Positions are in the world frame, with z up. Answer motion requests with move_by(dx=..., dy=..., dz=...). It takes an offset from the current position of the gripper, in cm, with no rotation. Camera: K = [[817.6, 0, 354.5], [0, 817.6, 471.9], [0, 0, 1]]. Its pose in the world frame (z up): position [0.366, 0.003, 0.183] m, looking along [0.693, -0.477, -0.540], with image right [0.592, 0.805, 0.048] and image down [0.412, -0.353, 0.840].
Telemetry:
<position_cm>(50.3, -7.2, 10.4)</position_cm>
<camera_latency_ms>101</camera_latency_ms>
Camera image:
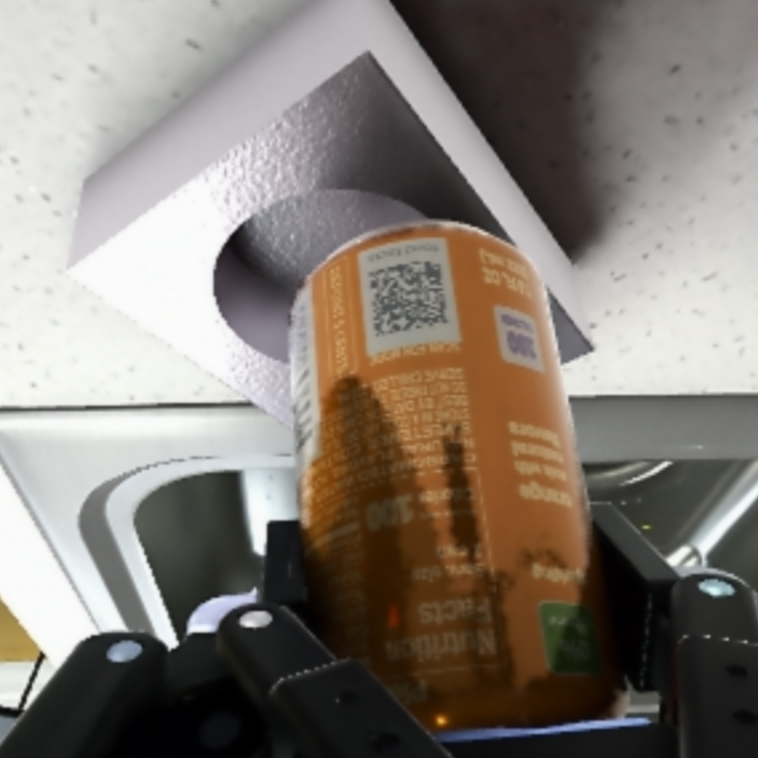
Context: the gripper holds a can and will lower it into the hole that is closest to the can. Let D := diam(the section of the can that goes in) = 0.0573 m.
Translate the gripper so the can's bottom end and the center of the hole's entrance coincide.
move_by(dx=0.1, dy=-2.2, dz=-1.3)

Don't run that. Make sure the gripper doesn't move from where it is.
move_by(dx=0.0, dy=0.0, dz=0.0)
